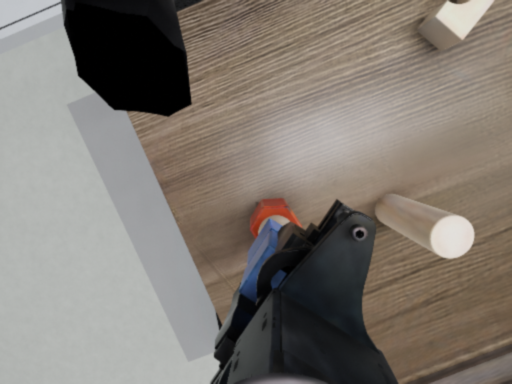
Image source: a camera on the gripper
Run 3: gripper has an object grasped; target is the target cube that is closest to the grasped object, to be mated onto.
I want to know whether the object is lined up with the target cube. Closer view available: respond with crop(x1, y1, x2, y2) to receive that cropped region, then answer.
crop(210, 200, 320, 310)
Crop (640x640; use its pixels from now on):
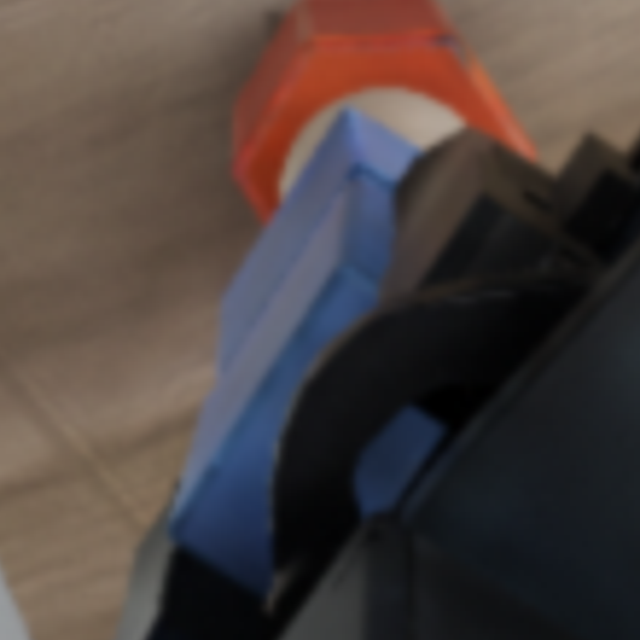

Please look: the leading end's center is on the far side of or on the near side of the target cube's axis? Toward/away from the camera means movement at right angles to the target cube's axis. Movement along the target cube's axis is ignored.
Near side

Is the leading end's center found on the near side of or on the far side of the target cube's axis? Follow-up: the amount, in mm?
1.7 mm to the near side

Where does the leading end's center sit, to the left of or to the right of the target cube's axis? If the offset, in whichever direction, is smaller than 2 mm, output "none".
none

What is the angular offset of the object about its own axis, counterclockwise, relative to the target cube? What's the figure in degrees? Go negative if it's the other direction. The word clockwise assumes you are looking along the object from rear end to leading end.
0

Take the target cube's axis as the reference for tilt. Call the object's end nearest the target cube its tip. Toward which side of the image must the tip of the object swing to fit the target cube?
Left

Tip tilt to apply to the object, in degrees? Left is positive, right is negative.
+4°
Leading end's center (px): (397, 368)
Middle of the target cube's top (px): (396, 342)
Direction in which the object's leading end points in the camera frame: [0.07, -0.12, 0.99]
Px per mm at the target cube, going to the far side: 9.0
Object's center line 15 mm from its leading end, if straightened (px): (410, 427)
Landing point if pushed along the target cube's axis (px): (388, 327)
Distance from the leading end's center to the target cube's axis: 1.8 mm
